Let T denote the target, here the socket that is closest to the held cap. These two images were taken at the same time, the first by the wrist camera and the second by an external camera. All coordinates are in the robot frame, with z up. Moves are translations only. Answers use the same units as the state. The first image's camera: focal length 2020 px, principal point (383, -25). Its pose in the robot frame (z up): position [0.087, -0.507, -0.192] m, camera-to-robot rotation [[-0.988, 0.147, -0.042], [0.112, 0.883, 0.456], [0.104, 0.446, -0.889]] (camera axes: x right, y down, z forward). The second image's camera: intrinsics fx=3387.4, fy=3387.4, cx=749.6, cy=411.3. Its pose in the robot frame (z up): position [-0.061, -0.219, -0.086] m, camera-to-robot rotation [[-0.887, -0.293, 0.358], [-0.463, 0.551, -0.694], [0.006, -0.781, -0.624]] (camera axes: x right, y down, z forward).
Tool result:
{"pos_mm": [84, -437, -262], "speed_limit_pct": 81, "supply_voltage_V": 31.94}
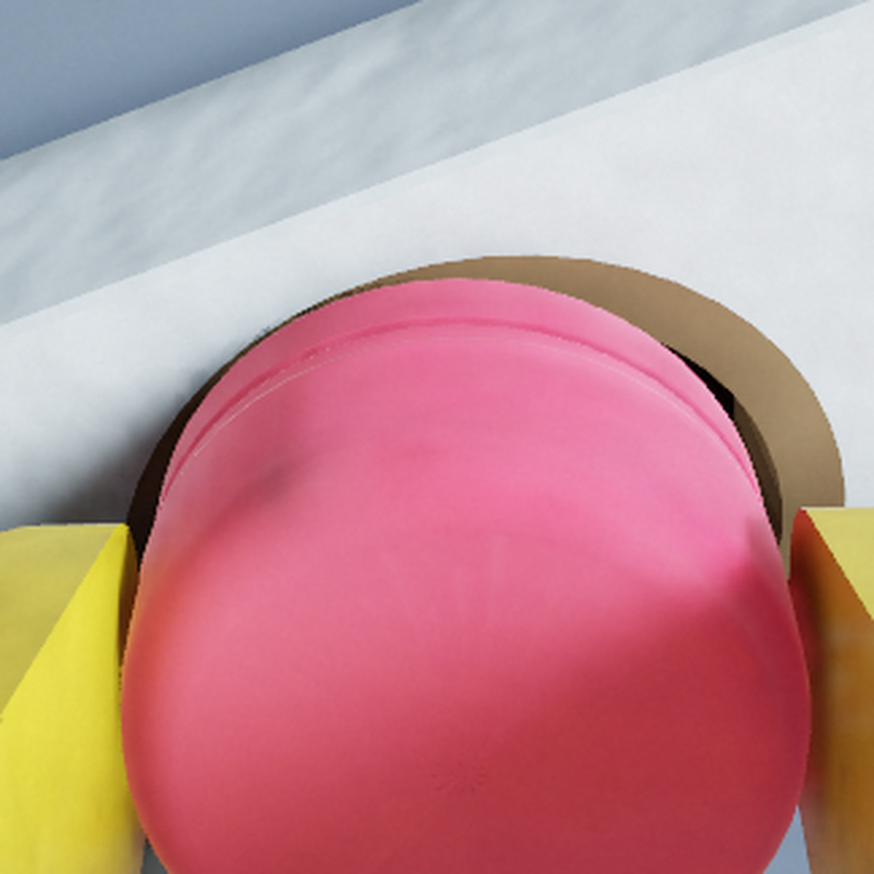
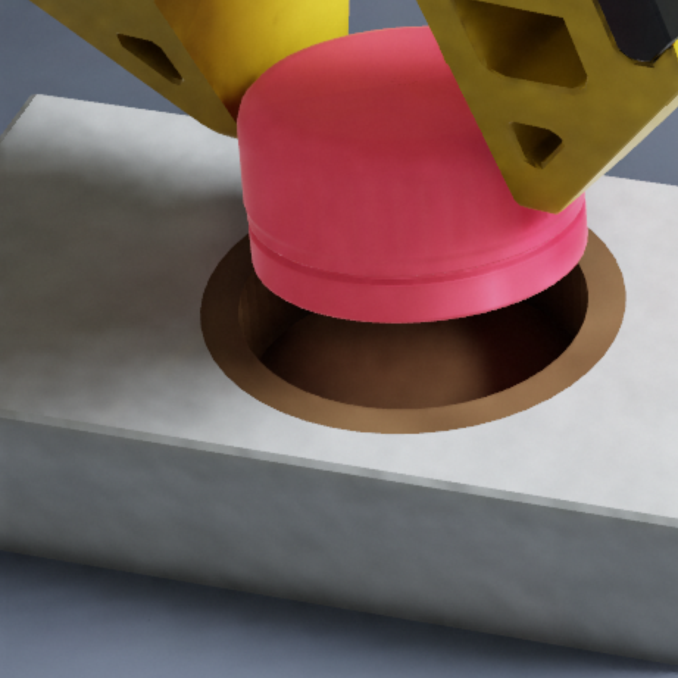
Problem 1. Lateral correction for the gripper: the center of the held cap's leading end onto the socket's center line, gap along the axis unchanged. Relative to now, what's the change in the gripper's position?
[-2, 4, 0]
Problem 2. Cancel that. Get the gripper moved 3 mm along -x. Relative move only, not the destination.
[-3, 0, 0]
